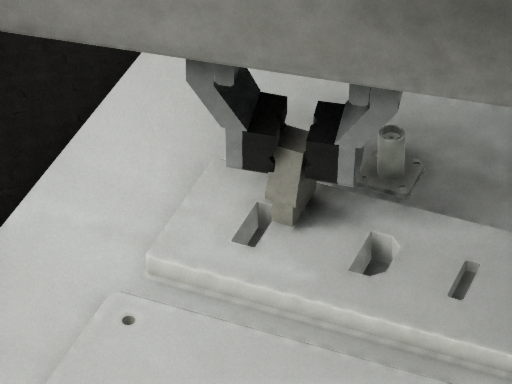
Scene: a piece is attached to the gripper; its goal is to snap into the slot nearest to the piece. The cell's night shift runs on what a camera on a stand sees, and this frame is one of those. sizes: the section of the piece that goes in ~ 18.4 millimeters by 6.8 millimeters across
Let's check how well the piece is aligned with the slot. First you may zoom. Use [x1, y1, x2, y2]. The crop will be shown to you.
[200, 90, 390, 280]
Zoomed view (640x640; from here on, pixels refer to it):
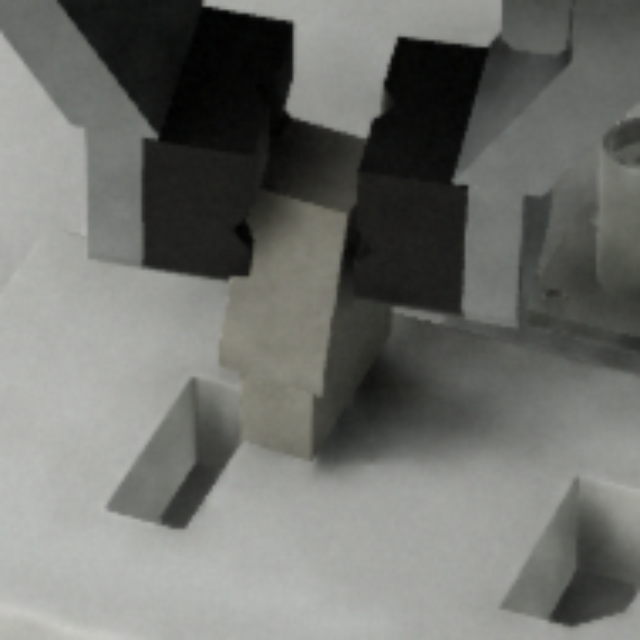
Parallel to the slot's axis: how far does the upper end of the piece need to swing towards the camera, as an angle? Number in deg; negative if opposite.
-3
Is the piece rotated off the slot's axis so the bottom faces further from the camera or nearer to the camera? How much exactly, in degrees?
further, 3 degrees
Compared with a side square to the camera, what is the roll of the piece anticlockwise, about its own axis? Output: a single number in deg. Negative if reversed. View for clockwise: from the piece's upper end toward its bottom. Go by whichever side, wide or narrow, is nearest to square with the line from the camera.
-22
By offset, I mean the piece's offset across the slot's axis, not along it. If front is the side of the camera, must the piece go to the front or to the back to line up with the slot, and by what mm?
To the front, 6.0 mm.
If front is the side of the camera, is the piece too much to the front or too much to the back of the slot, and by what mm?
Too much to the back, 6.0 mm.
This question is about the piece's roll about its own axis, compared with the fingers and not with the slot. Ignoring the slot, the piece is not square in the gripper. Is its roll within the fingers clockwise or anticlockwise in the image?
Clockwise
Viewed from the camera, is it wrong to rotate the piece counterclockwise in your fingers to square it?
No
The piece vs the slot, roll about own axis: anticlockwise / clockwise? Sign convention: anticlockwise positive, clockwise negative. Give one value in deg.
0
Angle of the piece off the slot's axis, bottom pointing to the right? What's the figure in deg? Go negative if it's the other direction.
-1
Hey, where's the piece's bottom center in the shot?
(316, 385)
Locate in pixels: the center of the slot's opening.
(188, 451)
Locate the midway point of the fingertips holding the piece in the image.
(320, 256)
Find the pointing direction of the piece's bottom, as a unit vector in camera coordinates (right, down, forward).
[0.00, 0.74, 0.68]
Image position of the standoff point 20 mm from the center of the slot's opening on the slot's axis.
(182, 273)
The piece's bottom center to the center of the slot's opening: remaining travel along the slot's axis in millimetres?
2.1 mm
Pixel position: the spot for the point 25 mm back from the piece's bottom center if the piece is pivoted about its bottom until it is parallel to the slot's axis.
(313, 161)
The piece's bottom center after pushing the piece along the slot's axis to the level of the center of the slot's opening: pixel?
(317, 404)
